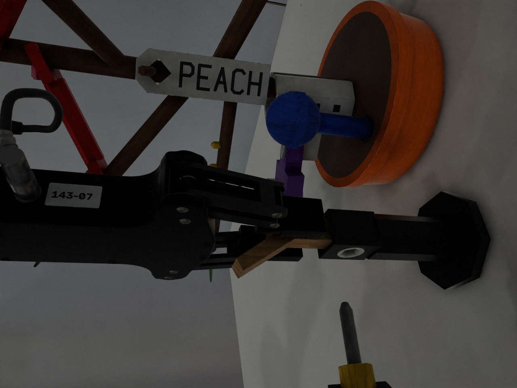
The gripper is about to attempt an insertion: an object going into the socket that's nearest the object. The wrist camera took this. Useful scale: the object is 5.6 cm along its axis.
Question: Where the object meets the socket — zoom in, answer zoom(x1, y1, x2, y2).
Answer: zoom(240, 200, 410, 370)
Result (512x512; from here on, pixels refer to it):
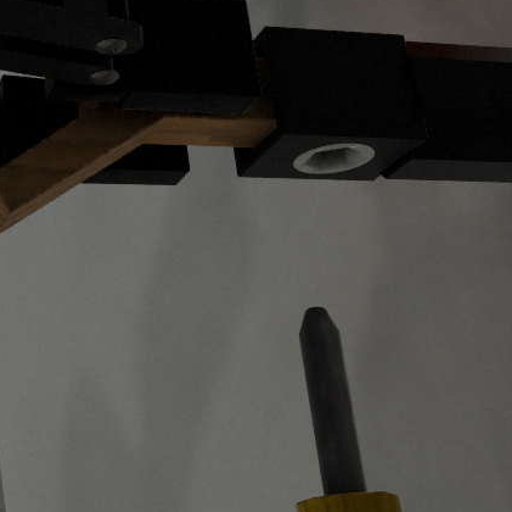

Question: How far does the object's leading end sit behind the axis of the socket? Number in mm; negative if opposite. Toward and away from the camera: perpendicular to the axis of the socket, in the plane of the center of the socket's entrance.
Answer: -5

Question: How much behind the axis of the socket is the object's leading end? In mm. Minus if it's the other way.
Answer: -5

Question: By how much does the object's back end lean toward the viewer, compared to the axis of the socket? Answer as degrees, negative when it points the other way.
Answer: 0

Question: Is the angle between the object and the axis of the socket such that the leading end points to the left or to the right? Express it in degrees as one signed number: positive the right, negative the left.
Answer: +1

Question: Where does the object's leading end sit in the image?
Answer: [315, 308]

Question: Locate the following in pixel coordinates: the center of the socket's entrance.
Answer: [333, 158]

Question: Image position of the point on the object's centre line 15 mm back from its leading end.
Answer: [331, 406]

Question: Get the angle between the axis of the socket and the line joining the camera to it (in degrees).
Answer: 70

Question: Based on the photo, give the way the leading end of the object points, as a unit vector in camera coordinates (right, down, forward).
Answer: [-0.06, -0.86, 0.50]

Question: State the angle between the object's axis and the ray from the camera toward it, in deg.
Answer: 76

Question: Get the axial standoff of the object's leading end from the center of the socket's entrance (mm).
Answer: 26

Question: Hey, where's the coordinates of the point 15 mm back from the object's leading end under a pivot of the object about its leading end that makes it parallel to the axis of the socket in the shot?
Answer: [332, 406]

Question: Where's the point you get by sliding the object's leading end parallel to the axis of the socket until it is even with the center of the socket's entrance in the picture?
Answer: [288, 156]

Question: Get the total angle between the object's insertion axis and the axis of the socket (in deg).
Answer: 1
